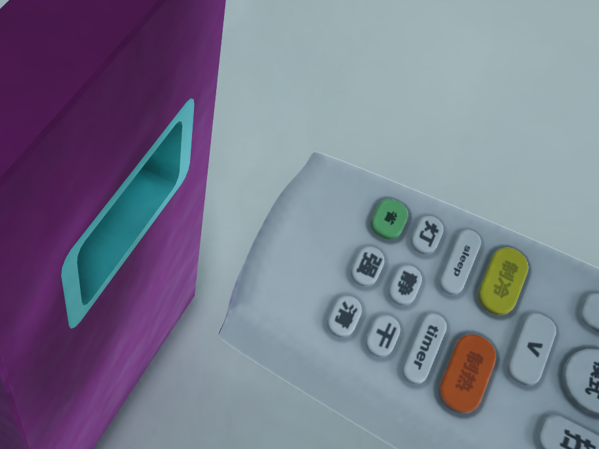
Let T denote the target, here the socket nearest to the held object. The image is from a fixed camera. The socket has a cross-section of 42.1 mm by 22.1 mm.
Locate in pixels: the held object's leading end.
(255, 239)
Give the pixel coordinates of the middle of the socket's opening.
(133, 212)
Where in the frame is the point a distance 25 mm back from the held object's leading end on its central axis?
(371, 298)
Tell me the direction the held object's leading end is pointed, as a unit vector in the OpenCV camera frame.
[-0.89, -0.46, 0.07]
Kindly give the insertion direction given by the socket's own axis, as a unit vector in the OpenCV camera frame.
[-0.87, -0.44, 0.22]
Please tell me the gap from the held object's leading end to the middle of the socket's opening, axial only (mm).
28.8
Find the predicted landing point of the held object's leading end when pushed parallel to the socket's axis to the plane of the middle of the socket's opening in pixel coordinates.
(129, 179)
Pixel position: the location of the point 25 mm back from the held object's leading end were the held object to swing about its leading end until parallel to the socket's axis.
(374, 295)
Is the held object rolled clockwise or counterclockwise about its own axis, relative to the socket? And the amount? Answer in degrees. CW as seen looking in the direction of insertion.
7 degrees counterclockwise
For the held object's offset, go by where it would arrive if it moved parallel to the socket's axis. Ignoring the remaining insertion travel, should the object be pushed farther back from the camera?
Yes.
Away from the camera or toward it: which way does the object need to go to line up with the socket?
away
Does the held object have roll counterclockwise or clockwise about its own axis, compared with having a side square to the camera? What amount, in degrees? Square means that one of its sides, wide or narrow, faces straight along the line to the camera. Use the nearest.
27 degrees clockwise
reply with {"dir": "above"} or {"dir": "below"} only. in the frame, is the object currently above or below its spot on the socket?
{"dir": "above"}
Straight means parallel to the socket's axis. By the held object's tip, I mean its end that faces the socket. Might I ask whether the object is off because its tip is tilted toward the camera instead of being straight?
Yes
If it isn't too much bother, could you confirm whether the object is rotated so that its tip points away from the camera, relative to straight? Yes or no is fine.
No
